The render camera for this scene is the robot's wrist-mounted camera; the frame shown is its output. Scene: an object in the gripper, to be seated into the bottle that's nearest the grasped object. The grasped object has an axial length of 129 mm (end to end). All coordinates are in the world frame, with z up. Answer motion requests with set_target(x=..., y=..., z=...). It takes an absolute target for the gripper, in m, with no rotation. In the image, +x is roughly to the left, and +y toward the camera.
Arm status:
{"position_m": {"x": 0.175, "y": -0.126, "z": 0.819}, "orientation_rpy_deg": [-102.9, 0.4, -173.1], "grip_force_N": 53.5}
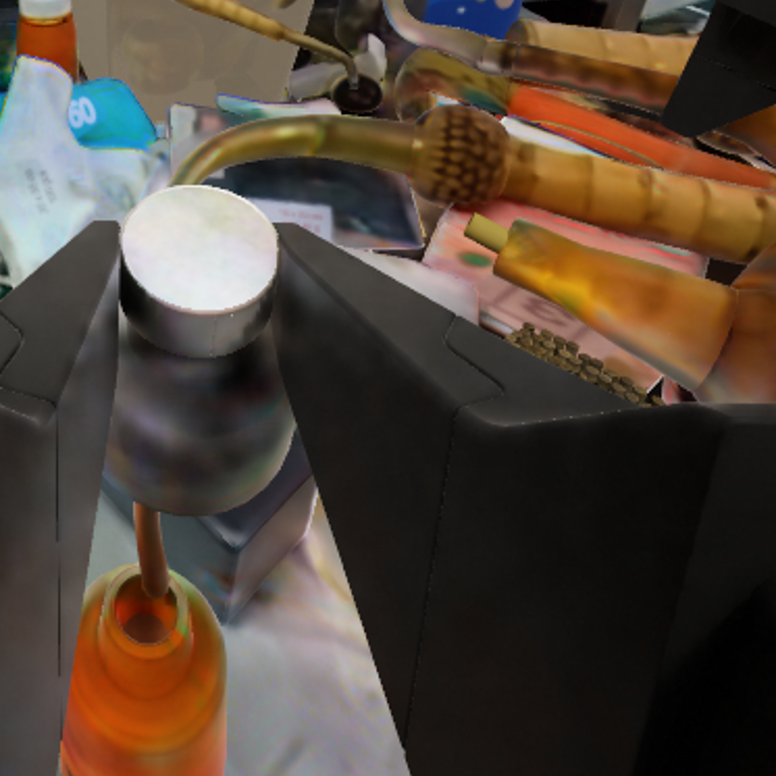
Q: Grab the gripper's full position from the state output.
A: {"x": 0.175, "y": -0.126, "z": 0.819}

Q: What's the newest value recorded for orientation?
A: [-102.9, 0.4, -173.1]

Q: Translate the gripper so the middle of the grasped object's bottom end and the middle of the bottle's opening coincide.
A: set_target(x=0.177, y=-0.121, z=0.818)

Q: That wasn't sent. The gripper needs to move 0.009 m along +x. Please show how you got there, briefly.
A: Now at {"x": 0.175, "y": -0.126, "z": 0.819}
Move by {"x": 0.009, "y": 0.000, "z": 0.000}
x: 0.175 + 0.009 = 0.184
y: -0.126 + 0.000 = -0.126
z: 0.819 + 0.000 = 0.819
Final answer: set_target(x=0.184, y=-0.126, z=0.819)
